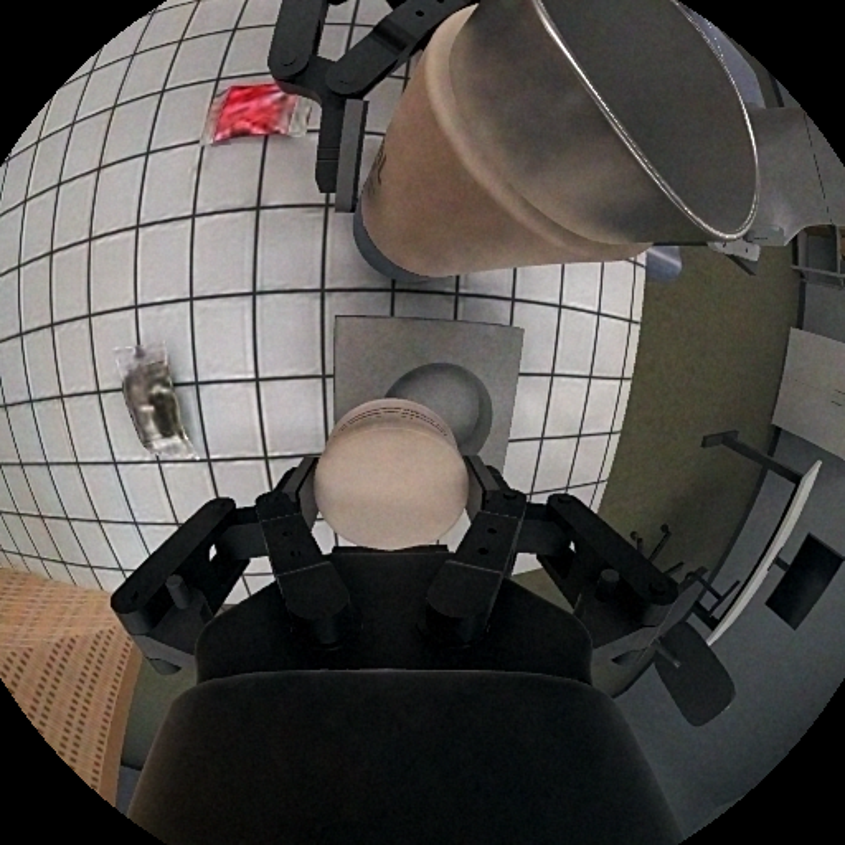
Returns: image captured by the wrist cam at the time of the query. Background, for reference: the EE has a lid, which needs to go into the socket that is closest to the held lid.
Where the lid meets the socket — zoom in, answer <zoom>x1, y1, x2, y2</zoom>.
<zoom>220, 280, 590, 650</zoom>
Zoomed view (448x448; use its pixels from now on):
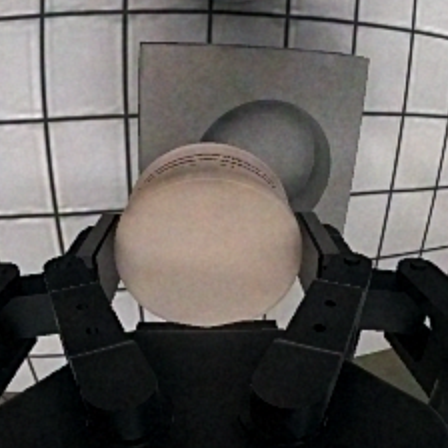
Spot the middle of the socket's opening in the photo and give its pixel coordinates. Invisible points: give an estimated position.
(264, 173)
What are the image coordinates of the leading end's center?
(208, 220)
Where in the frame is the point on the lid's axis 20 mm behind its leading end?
(208, 246)
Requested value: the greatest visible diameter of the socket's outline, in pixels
148
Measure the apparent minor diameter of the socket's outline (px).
131
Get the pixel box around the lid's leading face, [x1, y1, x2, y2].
[127, 142, 288, 285]
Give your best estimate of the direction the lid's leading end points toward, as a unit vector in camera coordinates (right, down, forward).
[-0.08, -0.36, 0.93]
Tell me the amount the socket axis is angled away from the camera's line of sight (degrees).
28
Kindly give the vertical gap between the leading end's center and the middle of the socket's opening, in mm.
18.0
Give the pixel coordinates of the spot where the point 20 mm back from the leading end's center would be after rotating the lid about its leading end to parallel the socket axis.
(219, 245)
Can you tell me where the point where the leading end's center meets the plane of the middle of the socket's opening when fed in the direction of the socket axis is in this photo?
(200, 201)
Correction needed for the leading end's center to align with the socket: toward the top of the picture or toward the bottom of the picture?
Up
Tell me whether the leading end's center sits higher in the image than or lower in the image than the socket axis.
Lower
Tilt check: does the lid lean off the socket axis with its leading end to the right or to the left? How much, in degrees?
11 degrees right
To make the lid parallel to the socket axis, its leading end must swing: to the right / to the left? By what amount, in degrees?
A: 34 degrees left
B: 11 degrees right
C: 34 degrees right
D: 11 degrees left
D
